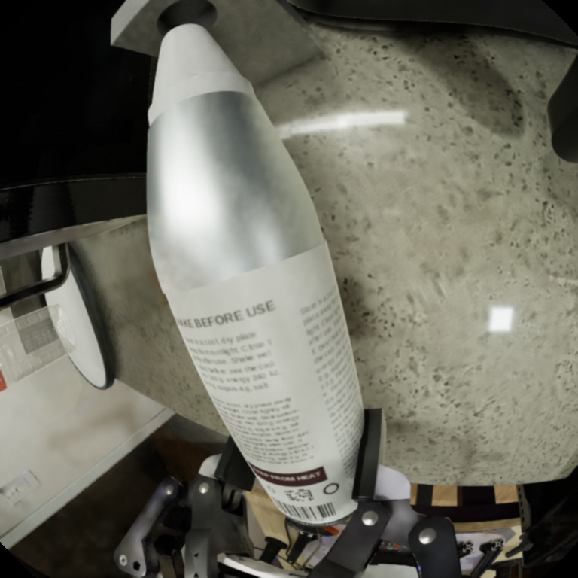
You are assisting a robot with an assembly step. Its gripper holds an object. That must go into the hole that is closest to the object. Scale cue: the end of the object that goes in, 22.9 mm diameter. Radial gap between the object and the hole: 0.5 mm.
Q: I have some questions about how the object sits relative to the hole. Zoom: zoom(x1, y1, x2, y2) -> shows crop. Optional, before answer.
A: zoom(20, 0, 280, 260)
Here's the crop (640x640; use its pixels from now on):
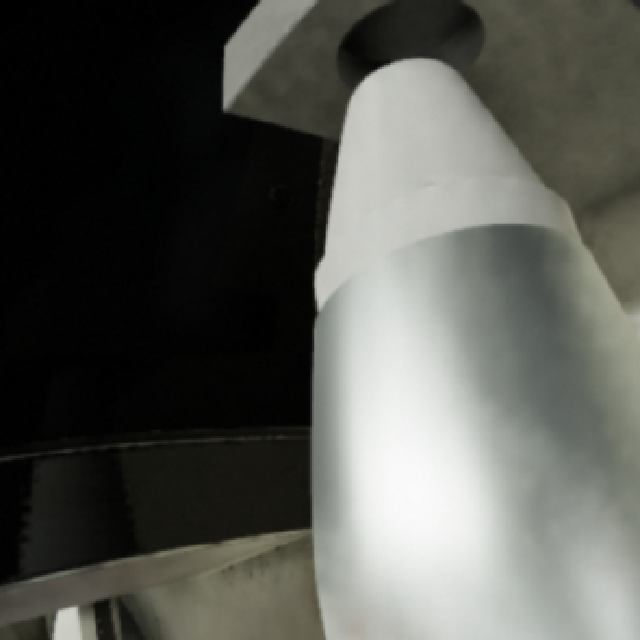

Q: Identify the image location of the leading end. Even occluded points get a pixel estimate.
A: (403, 89)

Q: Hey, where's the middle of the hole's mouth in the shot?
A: (411, 50)

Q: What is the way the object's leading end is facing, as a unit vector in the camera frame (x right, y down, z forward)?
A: [-0.27, -0.93, -0.23]

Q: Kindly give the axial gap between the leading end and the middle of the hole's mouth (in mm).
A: 6.6 mm

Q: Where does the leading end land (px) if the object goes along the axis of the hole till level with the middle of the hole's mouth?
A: (399, 66)

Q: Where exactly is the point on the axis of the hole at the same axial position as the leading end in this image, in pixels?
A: (416, 72)

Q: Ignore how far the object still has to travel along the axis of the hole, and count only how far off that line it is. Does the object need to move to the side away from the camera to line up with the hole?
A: No

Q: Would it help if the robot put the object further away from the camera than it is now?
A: No

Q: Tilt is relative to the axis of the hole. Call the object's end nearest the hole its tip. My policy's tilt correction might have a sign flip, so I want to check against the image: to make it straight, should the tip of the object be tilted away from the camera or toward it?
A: The tip should be tilted away from the camera.

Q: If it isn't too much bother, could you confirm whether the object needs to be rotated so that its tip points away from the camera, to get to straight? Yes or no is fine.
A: Yes
